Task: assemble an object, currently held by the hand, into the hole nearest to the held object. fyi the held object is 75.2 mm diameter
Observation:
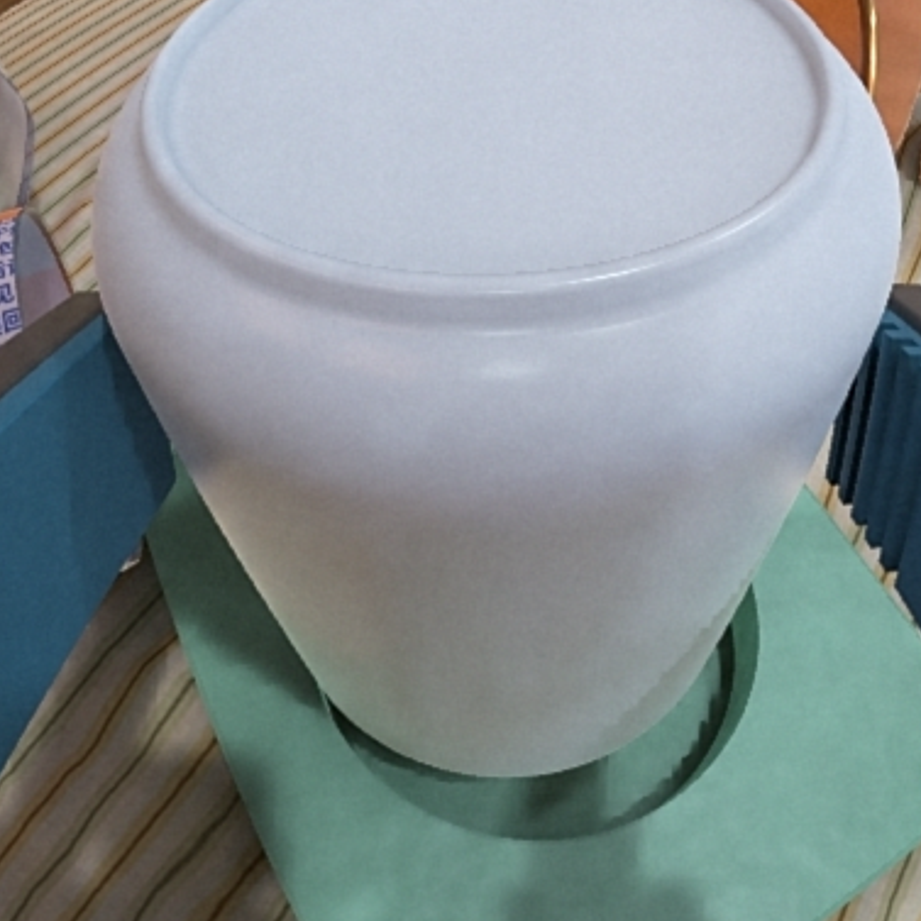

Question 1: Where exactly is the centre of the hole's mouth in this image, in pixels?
(539, 613)
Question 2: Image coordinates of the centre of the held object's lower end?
(506, 560)
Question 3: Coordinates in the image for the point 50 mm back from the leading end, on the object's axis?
(500, 384)
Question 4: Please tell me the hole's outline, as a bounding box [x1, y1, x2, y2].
[309, 422, 757, 840]
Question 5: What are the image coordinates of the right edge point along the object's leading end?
(725, 596)
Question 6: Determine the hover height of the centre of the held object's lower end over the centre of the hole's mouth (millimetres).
3.7 mm
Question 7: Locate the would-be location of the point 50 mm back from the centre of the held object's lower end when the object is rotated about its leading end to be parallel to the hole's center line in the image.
(534, 389)
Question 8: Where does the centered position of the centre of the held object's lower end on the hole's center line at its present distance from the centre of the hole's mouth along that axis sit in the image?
(541, 605)
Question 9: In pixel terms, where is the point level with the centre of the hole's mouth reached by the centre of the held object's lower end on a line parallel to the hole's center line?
(504, 568)
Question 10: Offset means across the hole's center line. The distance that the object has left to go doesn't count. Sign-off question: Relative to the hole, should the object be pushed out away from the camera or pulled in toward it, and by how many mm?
In toward the camera, 6.8 mm
